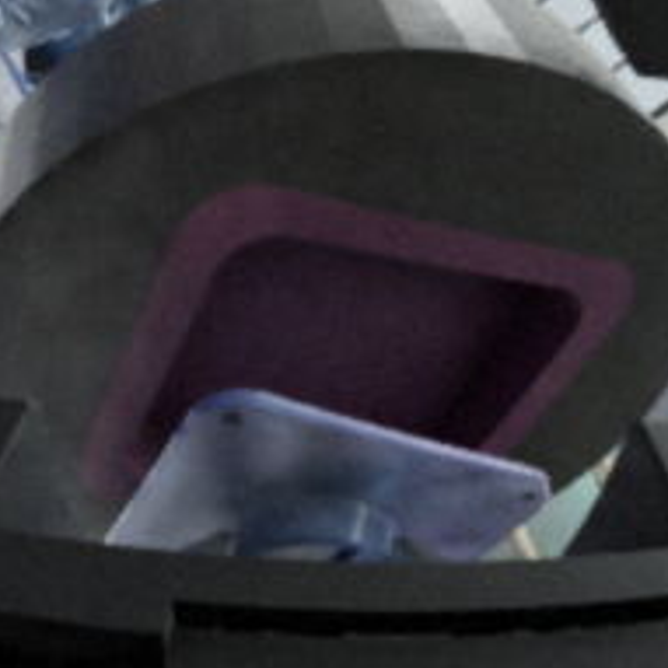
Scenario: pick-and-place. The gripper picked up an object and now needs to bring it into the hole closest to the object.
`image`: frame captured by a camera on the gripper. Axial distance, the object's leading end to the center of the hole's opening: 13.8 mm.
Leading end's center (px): (316, 525)
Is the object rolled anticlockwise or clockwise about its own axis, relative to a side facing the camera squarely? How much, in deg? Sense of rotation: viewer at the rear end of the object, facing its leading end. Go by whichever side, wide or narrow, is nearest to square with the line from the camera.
25° clockwise
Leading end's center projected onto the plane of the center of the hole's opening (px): (304, 465)
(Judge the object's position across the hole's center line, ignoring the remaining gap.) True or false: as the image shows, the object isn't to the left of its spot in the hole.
False
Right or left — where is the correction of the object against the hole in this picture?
Right
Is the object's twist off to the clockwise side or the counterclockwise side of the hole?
clockwise
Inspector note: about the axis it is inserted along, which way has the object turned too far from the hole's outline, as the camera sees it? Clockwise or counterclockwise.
clockwise
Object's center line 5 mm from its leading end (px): (315, 548)
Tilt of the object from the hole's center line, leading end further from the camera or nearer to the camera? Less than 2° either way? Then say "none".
Further
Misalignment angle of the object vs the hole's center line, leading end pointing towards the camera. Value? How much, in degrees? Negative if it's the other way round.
-3
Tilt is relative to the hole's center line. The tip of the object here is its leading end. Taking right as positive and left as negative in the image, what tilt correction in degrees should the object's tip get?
-10°
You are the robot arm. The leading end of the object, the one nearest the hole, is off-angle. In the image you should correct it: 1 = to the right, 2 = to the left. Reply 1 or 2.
2
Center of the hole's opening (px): (350, 401)
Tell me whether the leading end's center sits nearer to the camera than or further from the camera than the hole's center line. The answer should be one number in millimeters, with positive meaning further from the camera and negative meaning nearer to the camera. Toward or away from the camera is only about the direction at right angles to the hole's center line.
17.7
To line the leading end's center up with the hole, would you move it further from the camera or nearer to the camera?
Nearer
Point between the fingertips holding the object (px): (307, 553)
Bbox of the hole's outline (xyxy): [115, 223, 601, 511]
